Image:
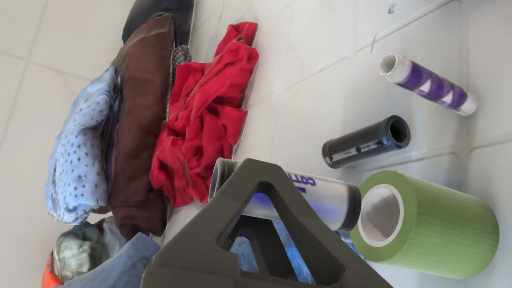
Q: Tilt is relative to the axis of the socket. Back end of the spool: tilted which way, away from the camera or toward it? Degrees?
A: Away from the camera, 14°
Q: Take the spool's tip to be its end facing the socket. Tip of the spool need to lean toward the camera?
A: No
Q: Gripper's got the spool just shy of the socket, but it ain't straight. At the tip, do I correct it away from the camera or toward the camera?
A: Away
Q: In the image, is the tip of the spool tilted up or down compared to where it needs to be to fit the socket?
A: up
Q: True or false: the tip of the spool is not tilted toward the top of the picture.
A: False
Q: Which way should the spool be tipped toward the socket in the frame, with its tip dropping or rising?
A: dropping
